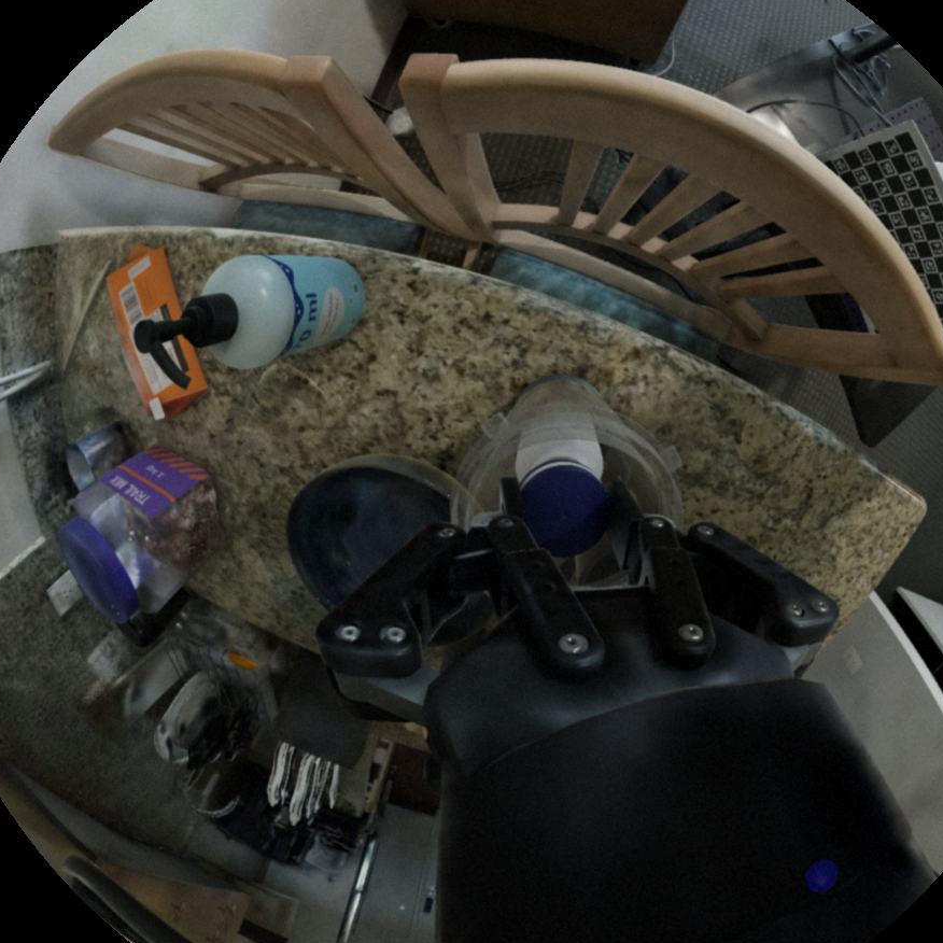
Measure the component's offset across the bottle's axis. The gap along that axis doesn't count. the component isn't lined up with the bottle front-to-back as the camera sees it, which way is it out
forward, toward the camera

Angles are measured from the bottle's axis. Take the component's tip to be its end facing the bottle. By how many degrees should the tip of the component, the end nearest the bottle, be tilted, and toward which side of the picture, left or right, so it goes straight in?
8° to the right

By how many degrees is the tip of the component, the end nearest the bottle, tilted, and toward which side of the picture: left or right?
8° to the left

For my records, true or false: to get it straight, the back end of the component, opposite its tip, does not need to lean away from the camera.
False

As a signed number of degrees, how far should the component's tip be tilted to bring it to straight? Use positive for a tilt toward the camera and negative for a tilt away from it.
+9°

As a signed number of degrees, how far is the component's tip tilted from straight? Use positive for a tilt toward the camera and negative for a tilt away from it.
-9°
